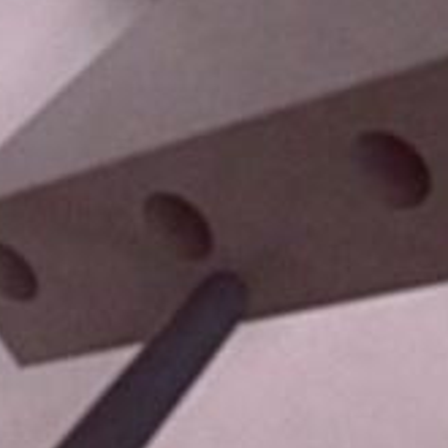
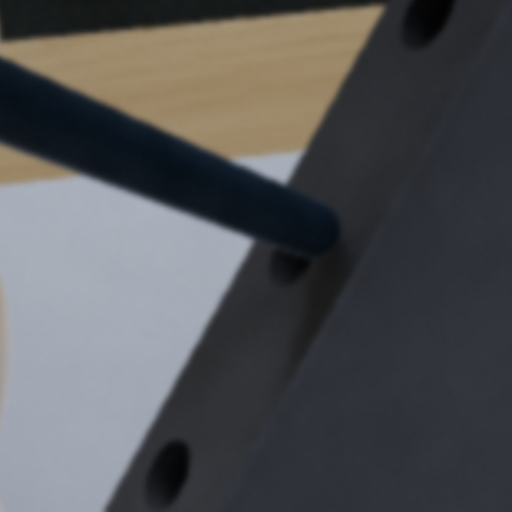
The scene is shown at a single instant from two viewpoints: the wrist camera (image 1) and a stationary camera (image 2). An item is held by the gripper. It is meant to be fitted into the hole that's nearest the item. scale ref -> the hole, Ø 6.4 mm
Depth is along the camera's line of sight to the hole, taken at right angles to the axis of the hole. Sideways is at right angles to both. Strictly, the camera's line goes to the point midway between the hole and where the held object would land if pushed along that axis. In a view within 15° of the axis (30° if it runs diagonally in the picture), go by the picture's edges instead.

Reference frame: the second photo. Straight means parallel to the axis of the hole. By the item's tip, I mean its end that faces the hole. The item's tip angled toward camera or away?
away
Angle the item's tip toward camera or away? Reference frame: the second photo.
toward
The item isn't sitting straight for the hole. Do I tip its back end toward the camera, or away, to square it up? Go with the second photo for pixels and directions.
Away
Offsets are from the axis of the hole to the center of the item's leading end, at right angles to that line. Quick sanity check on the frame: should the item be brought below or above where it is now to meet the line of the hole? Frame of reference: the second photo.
Below
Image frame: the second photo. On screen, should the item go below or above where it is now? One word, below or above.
below
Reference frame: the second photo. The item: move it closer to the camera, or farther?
Farther
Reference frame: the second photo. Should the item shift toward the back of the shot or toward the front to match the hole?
Toward the back
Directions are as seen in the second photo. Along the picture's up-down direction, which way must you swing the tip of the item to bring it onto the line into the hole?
Downward
